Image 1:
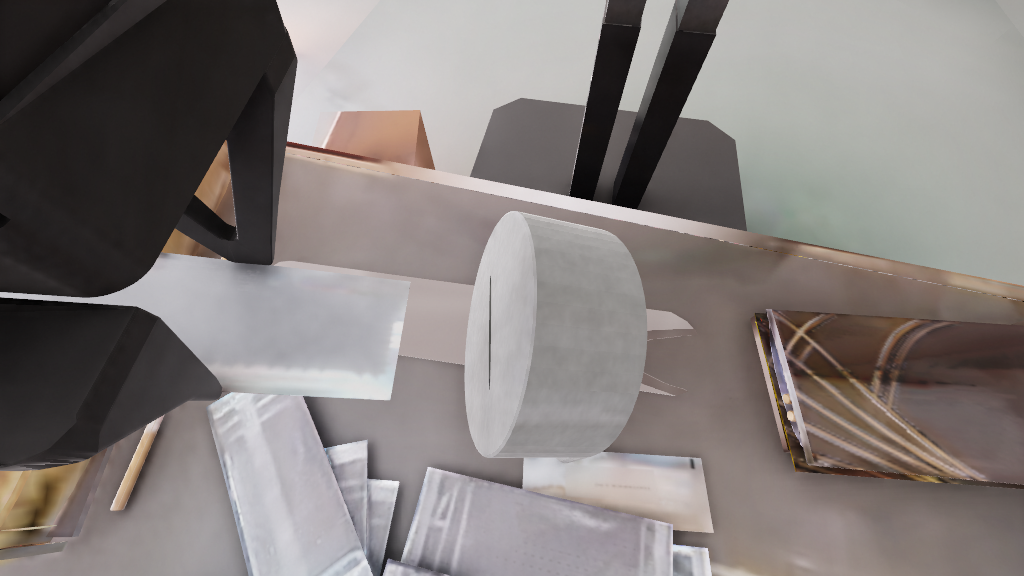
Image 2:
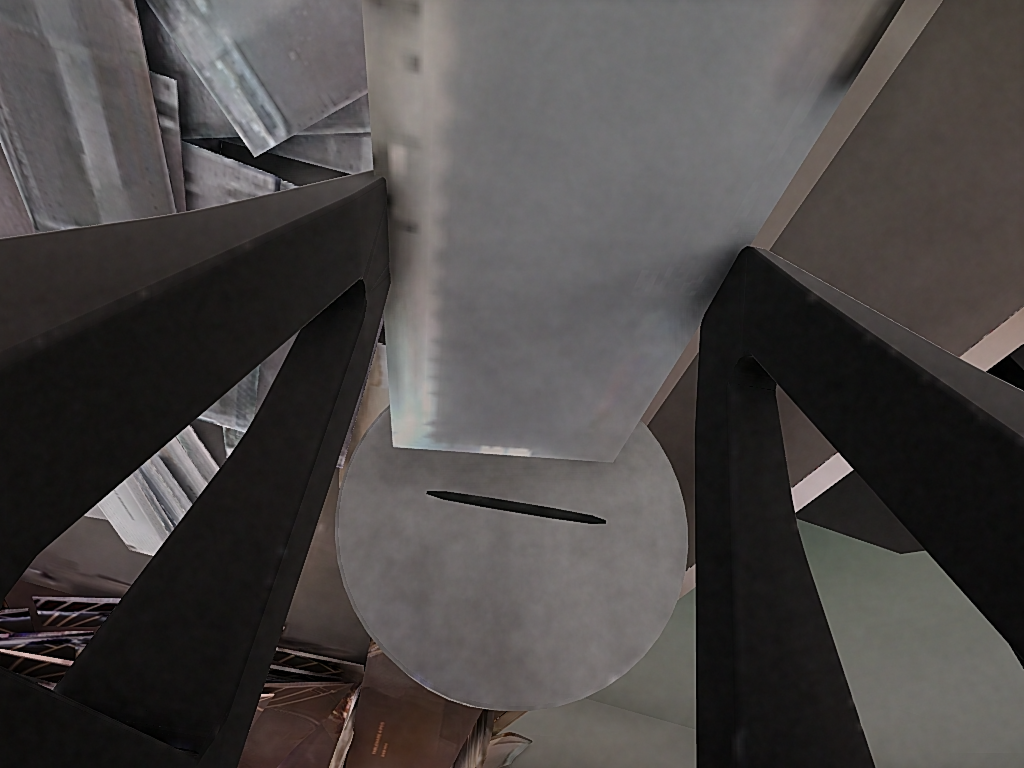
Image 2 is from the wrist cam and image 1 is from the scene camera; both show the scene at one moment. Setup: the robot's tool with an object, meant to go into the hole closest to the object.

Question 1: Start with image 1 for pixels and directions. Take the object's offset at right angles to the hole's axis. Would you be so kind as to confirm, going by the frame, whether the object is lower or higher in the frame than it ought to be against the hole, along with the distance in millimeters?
Lower, 6 mm
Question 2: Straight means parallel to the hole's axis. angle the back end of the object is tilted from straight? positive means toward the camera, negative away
-5°
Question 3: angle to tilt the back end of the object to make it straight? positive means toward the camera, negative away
+5°
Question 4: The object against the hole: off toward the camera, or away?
toward the camera
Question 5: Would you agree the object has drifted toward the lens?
Yes
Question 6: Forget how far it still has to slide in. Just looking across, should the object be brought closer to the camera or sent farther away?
farther away
